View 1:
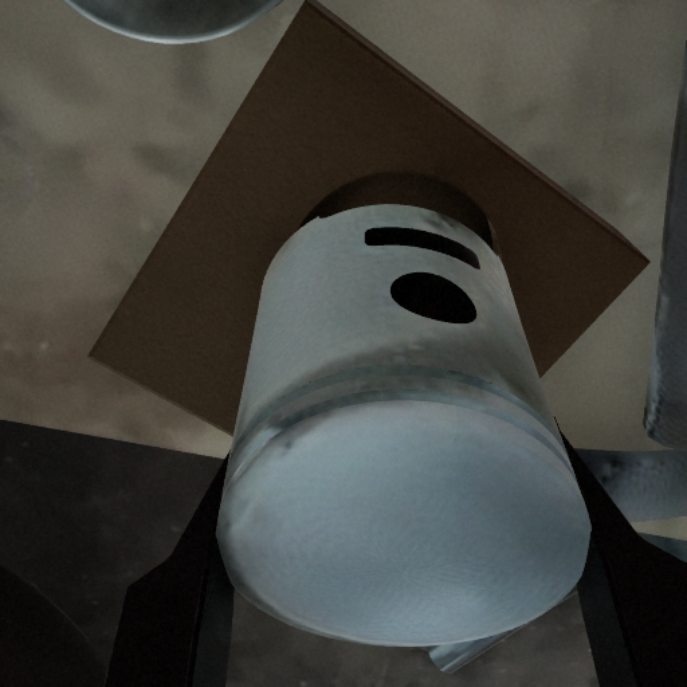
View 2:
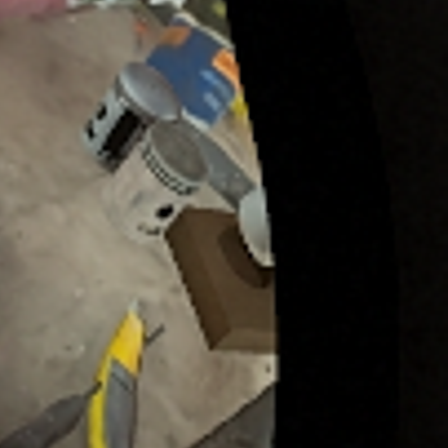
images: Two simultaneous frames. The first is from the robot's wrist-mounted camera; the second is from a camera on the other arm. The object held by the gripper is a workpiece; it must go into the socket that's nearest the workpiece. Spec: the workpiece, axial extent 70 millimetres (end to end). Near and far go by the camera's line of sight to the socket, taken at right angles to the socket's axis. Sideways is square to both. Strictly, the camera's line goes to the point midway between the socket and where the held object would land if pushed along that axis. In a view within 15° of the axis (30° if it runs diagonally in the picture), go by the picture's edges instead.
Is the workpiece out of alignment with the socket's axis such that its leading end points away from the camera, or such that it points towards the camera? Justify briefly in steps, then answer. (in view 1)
If it were straight, the workpiece would be seen about 25° from end-on
It's seen about 35° from end-on
Its rear end leans 35 - 25 = 10° away from the camera, so its leading end points towards the camera
Answer: towards
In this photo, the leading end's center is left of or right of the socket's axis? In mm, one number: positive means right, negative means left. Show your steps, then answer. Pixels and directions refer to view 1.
Leading end at (382, 309), socket at (391, 282)
Gap along the axis ≈ 24.7 mm
Pushed straight in, it lands at (376, 269)
Its miss has a component of 12.6 px left
Scale that way ≈ 3.87 px/mm
Offset = 12.6 / 3.87 = 3.3 mm
Answer: -3.3
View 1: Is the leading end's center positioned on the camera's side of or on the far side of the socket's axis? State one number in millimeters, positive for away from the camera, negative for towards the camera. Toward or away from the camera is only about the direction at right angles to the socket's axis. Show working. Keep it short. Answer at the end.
View 1: leading end at (382, 309), socket at (391, 282)
View 2: leading end at (259, 234), socket at (245, 256)
Let g be the gap along the axis, d the offset away from view 1's camera, and s the offset to the right in view 1
s ≈ -3.3 mm
In view 1 it looks 5.7 mm out along the axis: 0.39 g + 0.92 d + 0.02 s = 5.7
In view 2 it looks 19.3 mm out along the axis: 0.87 g + 0.13 d + 0.48 s = 19.3
Solving: g = 24.6 mm, d = -4.2 mm
Answer: -4.2
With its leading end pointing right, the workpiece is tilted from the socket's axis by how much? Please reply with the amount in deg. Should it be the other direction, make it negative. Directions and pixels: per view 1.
2
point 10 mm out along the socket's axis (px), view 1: (394, 297)
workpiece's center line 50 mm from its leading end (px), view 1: (394, 475)
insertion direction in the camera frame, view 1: [-0.01, -0.46, 0.89]
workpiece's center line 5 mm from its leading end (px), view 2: (264, 230)
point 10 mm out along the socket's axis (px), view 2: (253, 247)
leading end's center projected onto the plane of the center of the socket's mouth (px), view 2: (240, 254)
